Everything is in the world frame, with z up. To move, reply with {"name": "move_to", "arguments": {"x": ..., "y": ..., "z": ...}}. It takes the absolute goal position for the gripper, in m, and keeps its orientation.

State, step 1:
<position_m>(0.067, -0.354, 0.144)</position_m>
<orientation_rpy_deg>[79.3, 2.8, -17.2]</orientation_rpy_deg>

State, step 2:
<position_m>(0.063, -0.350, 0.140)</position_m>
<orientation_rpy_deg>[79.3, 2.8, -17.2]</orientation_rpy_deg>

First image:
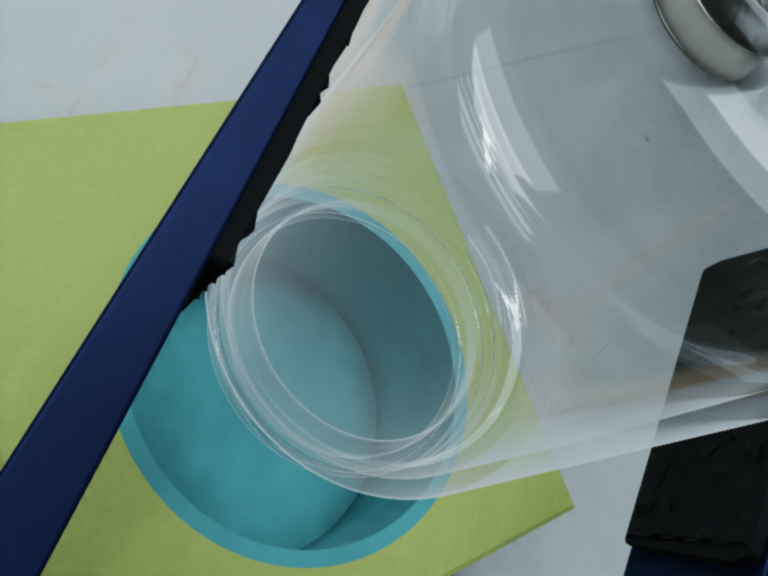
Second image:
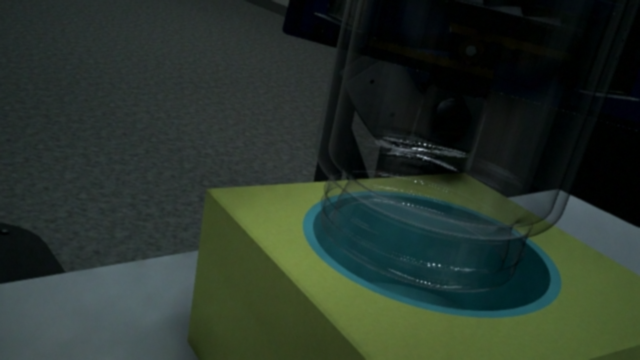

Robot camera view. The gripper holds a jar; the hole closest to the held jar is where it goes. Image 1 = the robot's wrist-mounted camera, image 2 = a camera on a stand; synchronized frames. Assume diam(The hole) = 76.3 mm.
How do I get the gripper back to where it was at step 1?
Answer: {"name": "move_to", "arguments": {"x": 0.067, "y": -0.354, "z": 0.144}}

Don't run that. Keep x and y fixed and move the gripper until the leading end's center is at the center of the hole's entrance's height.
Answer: {"name": "move_to", "arguments": {"x": 0.063, "y": -0.350, "z": 0.137}}

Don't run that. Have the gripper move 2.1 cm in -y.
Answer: {"name": "move_to", "arguments": {"x": 0.063, "y": -0.371, "z": 0.140}}
